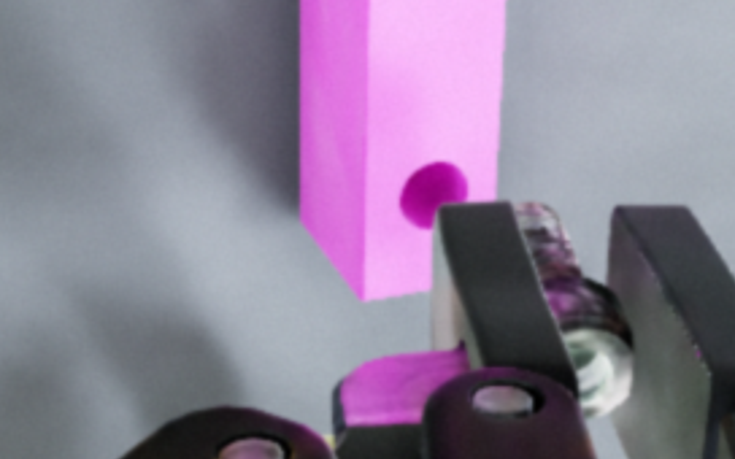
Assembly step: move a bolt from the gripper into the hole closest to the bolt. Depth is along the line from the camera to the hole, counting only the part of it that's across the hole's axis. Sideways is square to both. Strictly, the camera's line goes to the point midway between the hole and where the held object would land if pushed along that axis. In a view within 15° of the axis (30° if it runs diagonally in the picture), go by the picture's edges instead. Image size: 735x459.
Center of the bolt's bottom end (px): (525, 233)
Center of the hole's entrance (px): (434, 195)
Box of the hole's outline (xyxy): [399, 161, 468, 229]
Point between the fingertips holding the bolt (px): (551, 295)
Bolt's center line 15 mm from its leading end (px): (556, 317)
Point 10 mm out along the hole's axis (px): (469, 233)
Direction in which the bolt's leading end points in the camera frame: [-0.06, -0.52, 0.85]
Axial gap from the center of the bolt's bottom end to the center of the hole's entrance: 18.5 mm
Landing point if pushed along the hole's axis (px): (455, 163)
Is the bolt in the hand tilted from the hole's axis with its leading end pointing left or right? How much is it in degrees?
Right, 15°
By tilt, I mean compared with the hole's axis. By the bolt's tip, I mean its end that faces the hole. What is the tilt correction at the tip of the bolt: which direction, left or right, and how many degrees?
Left, 15°
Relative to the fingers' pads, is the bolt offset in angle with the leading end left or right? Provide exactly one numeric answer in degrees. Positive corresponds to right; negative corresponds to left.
-2
